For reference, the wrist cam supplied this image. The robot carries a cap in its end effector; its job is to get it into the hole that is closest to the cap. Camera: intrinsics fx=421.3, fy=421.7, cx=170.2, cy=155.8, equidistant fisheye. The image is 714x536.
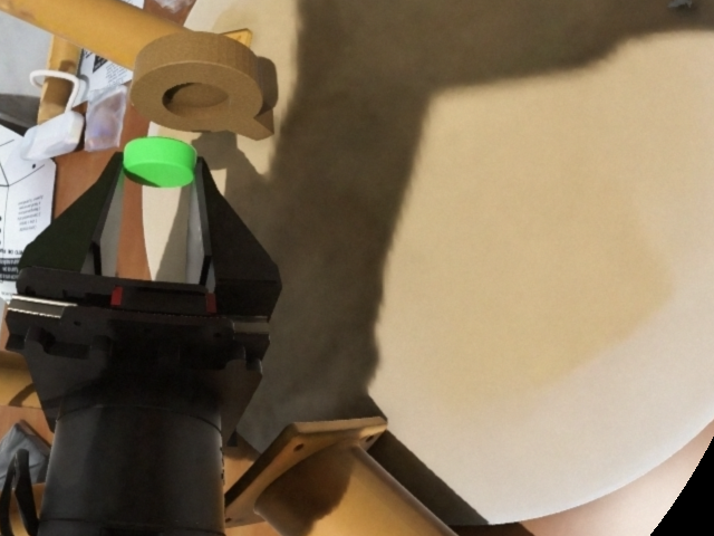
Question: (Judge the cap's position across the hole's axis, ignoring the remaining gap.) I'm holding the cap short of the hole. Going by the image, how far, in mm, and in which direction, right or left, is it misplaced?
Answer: 15 mm, left
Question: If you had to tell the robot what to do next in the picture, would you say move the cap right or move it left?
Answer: I'd say move it right.
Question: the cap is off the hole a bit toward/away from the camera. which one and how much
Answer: toward, 5 mm
